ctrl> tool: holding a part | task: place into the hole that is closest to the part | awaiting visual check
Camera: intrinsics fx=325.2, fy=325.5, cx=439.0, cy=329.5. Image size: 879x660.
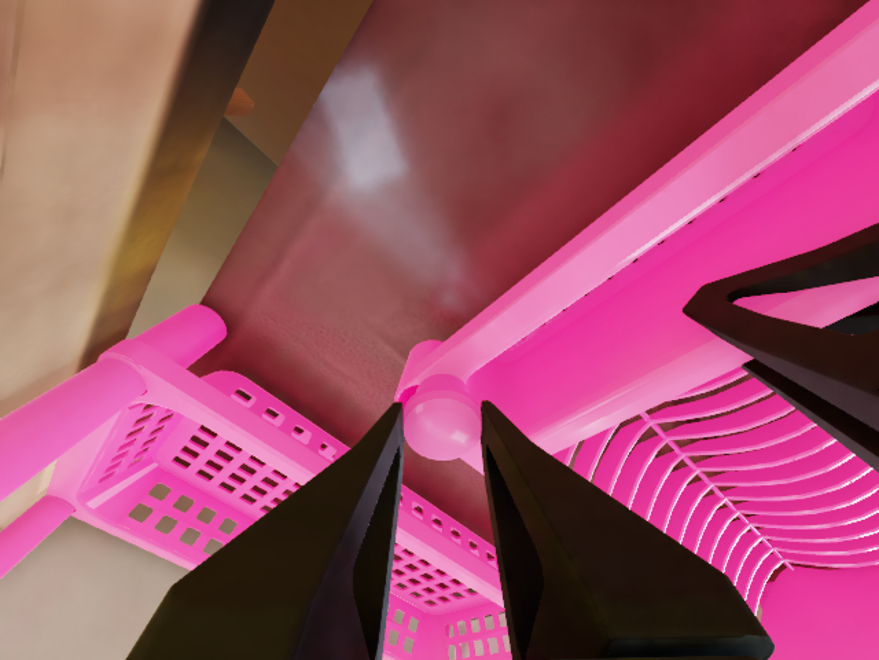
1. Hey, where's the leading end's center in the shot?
x=442, y=397
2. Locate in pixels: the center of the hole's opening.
x=424, y=405
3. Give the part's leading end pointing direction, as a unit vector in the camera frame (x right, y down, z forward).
[0.01, -0.39, 0.92]
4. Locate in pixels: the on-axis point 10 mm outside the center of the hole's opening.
x=420, y=422
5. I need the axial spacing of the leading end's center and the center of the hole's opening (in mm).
6 mm
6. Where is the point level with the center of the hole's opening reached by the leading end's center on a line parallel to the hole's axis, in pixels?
x=444, y=388
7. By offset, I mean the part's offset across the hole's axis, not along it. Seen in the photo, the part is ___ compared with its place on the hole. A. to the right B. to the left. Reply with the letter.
A
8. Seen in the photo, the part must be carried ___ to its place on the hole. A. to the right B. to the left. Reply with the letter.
B
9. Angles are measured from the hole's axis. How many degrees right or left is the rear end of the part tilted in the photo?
5° right.
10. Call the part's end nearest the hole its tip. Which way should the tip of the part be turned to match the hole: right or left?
Right
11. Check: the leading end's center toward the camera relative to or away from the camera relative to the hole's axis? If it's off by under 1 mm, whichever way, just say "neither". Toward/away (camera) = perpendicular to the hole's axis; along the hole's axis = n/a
toward
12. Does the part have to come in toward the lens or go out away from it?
out
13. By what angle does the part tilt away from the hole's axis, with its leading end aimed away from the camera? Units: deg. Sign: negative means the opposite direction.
+9
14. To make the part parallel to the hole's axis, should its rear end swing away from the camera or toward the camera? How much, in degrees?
away, 9°
